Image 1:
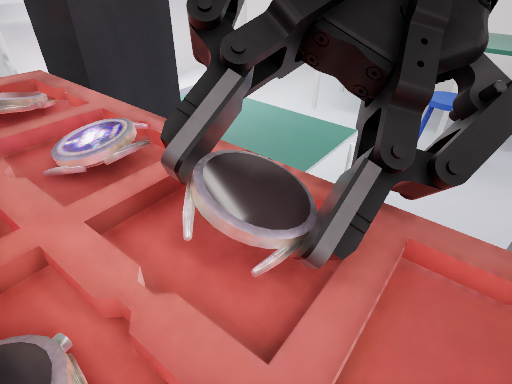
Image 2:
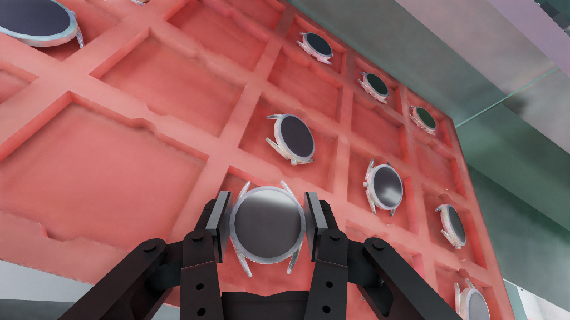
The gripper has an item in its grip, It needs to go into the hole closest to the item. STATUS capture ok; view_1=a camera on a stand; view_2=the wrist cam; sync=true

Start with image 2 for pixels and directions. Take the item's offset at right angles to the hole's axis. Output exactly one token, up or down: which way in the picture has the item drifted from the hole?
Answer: up

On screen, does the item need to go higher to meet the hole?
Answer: No

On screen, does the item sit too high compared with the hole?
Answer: Yes

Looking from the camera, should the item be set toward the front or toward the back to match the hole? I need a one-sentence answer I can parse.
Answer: It should be set toward the back.

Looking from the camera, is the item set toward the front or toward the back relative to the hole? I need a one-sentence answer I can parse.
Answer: It is set toward the front.

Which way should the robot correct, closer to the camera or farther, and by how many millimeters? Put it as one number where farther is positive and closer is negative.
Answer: +7.0 mm

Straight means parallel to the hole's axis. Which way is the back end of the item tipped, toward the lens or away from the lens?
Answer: Toward the lens
